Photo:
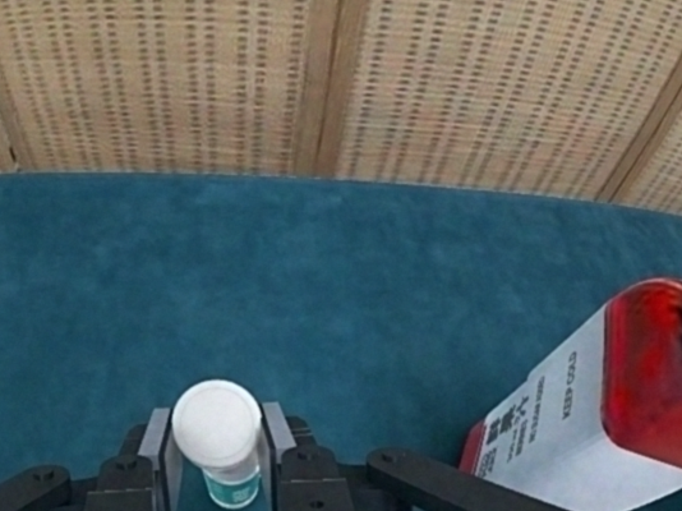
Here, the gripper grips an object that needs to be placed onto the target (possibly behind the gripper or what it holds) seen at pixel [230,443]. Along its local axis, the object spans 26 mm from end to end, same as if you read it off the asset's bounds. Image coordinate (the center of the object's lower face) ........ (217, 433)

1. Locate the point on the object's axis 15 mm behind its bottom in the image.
(217, 428)

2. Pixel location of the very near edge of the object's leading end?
(221, 471)

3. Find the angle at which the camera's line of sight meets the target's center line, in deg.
15

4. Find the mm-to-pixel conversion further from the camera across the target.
2.7

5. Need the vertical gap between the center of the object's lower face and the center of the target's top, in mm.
12.9

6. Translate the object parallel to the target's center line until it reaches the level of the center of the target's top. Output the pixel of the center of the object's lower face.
(219, 444)

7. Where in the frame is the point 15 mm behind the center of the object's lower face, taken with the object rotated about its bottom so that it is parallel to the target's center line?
(215, 419)

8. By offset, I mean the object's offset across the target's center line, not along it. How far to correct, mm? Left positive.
-4.0 mm

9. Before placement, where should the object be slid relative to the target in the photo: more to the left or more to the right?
It should be slid more to the right.

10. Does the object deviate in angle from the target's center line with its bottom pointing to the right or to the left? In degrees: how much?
1° left

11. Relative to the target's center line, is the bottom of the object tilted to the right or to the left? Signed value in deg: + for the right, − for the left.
-1

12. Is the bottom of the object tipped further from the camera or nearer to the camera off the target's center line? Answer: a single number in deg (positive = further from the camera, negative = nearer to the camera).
10
